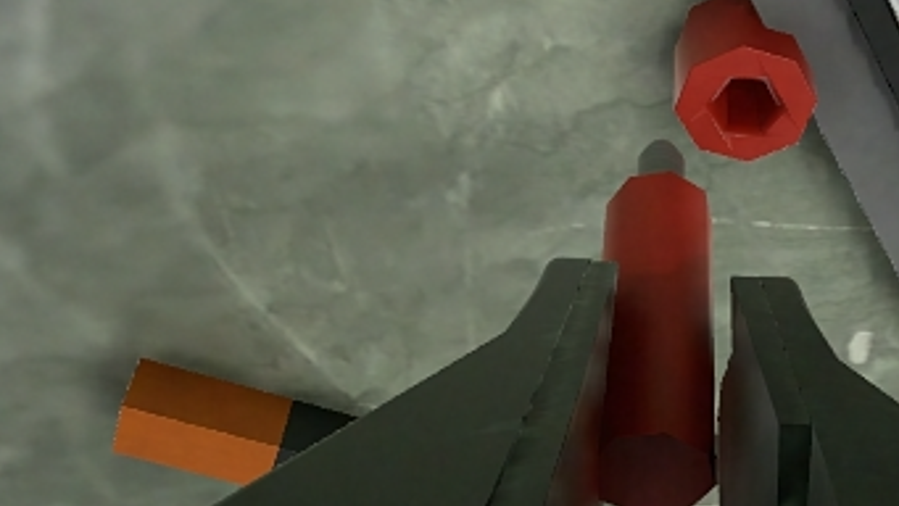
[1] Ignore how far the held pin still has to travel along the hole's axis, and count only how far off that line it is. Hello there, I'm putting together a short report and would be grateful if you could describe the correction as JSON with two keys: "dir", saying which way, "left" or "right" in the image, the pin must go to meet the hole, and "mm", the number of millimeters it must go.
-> {"dir": "right", "mm": 11.0}
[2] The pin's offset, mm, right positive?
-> -11.0 mm
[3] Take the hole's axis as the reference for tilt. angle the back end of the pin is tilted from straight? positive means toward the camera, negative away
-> +3.0°
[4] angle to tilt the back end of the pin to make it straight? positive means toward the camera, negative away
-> -3.0°
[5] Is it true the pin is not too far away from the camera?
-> Yes
